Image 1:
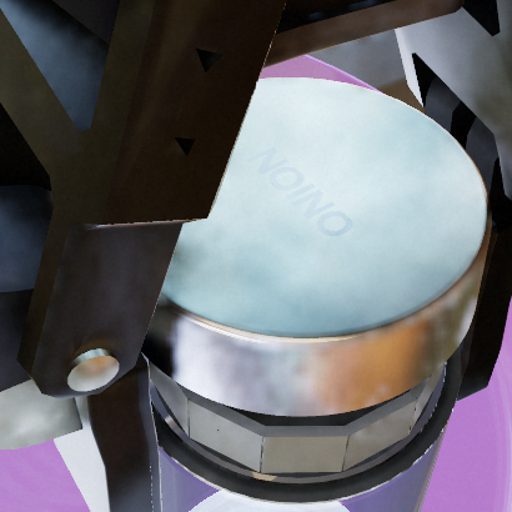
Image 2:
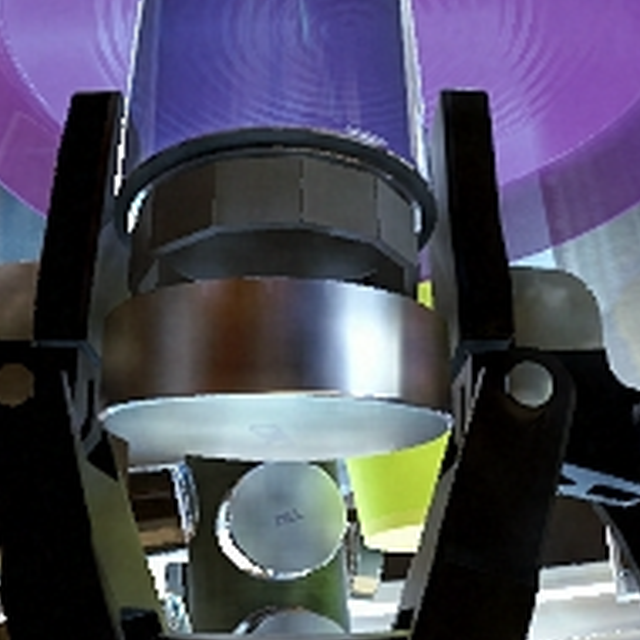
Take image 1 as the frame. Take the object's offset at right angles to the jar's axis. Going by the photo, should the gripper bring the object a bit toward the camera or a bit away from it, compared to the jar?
A bit toward the camera, 1.3 mm.
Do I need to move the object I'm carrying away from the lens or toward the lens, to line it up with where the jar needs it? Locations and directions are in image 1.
I need to move it toward the lens.
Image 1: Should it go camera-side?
Yes.
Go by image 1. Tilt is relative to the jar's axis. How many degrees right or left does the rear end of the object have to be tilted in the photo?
2° right.
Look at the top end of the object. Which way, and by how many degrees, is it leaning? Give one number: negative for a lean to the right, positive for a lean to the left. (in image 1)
+2°
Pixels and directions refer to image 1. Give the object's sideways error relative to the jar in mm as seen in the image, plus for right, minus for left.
-0.8 mm
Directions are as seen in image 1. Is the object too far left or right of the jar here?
left
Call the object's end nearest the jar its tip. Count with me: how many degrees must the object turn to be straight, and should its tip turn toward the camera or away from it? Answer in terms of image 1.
7 degrees, away from the camera.
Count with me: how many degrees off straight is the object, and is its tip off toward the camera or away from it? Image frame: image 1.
7 degrees, toward the camera.
